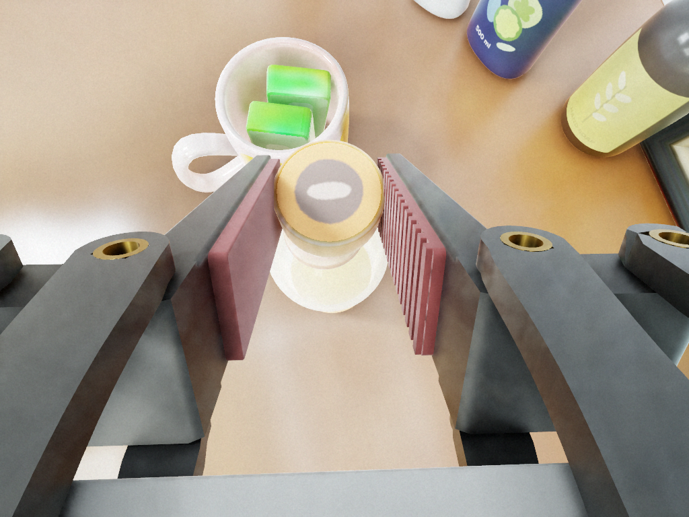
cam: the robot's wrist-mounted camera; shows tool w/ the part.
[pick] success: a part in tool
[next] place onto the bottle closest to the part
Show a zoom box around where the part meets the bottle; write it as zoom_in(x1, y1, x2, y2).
zoom_in(210, 100, 420, 310)
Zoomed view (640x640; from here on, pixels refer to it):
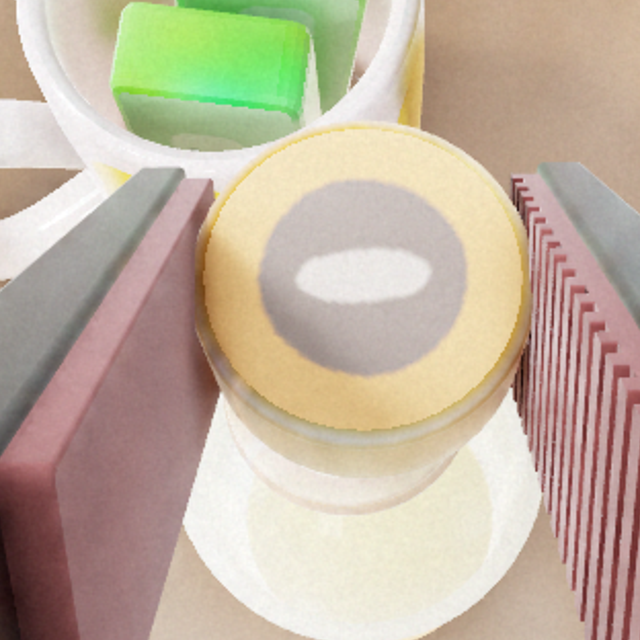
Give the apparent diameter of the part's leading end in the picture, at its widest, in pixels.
316 px
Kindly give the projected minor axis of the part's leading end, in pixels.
299 px
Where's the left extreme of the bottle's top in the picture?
[222, 381]
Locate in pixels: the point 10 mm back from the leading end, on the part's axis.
[364, 289]
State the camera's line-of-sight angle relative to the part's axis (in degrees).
19.1 degrees
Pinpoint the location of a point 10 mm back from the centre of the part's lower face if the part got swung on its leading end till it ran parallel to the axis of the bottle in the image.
[362, 294]
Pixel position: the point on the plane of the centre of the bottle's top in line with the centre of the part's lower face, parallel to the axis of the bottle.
[372, 403]
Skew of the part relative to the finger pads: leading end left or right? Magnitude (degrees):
0.0 degrees
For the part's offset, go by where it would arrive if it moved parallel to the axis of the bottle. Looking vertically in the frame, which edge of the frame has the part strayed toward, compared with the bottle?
The bottom edge
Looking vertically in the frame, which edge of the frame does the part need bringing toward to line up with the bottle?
The top edge
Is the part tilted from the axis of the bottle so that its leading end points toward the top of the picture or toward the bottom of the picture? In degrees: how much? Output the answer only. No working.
Down, 2.5 degrees
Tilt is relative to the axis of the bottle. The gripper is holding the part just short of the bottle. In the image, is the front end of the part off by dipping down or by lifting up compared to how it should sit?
down
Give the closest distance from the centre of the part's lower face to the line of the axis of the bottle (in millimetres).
4.5 mm
